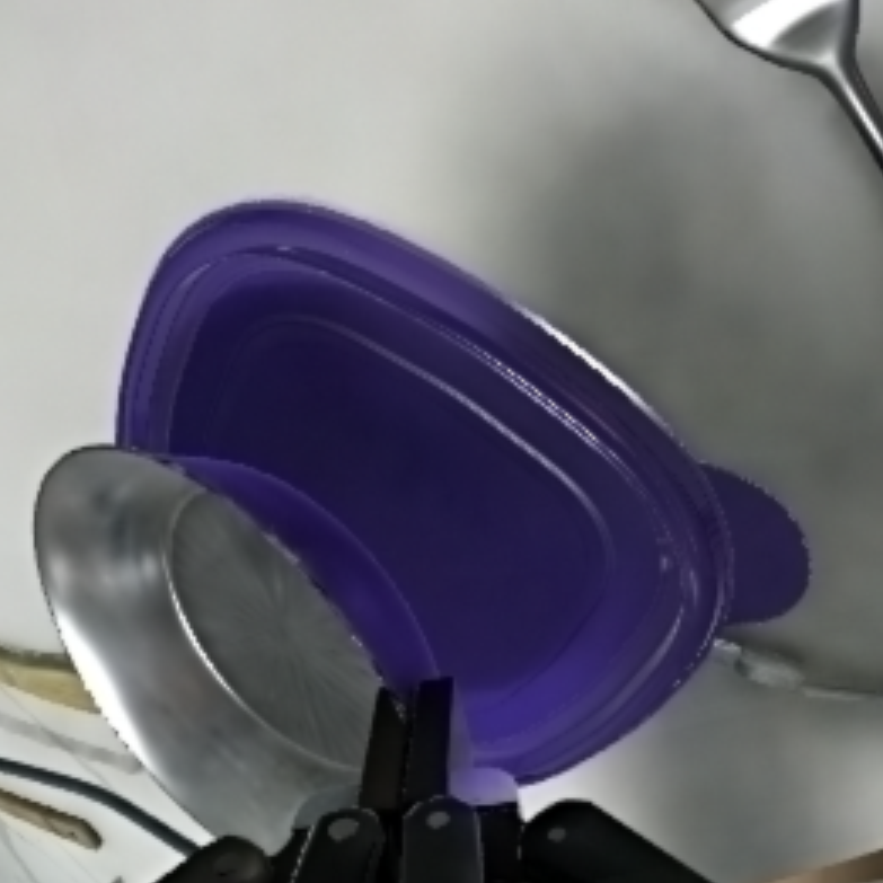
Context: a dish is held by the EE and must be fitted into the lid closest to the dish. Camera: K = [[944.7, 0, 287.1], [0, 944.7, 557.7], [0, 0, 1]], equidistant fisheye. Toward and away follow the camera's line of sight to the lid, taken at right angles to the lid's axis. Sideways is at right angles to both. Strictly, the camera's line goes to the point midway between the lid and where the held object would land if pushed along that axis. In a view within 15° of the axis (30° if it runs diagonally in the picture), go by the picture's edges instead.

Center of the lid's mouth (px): (358, 564)
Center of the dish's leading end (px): (291, 635)
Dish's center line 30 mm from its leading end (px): (206, 702)
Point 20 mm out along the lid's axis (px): (318, 613)
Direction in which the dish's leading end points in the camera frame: [0.67, -0.49, 0.56]
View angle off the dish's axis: 58.7°
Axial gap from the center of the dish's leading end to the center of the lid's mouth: 26.1 mm
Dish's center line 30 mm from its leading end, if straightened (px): (223, 719)
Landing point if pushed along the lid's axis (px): (343, 570)
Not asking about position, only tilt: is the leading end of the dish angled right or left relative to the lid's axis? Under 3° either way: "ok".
Right
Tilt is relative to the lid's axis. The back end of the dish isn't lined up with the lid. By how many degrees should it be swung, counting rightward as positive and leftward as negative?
+10.7°
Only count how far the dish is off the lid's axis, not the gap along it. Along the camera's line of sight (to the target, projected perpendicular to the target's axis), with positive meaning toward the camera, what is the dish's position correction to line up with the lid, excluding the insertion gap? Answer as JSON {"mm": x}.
{"mm": 6.1}
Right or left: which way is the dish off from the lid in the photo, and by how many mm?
Left, 2.0 mm
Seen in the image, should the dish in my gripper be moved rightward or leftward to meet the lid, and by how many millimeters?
Rightward, 2.0 mm
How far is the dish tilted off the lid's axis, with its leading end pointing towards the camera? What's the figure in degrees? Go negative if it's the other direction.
0.0
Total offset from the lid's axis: 6.4 mm
